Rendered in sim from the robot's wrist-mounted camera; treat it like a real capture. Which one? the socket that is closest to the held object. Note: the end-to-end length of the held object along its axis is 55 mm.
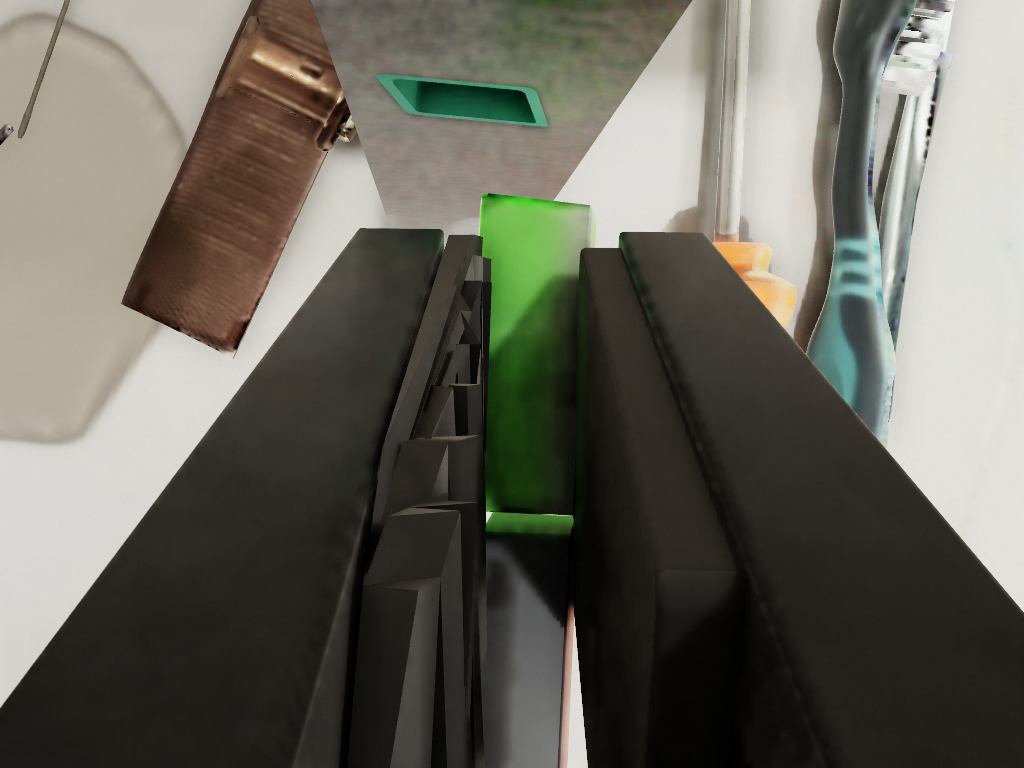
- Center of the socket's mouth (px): (468,102)
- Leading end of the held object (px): (541,201)
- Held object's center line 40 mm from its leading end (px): (519,695)
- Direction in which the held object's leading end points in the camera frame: [0.05, -1.00, 0.07]
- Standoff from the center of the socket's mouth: 7.6 mm
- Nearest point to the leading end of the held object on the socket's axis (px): (462,194)
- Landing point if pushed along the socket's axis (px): (548,109)

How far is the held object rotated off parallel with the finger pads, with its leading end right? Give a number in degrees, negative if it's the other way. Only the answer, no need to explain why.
+2

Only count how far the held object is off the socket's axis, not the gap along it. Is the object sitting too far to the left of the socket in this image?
No

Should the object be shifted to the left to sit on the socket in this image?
Yes

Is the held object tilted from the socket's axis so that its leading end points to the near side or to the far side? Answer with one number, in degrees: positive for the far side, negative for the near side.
+5

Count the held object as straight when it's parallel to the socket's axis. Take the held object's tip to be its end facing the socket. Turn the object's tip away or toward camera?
toward

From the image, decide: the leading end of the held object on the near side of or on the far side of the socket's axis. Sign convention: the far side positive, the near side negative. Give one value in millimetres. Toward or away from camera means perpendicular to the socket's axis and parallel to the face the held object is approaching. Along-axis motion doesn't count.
+0.4
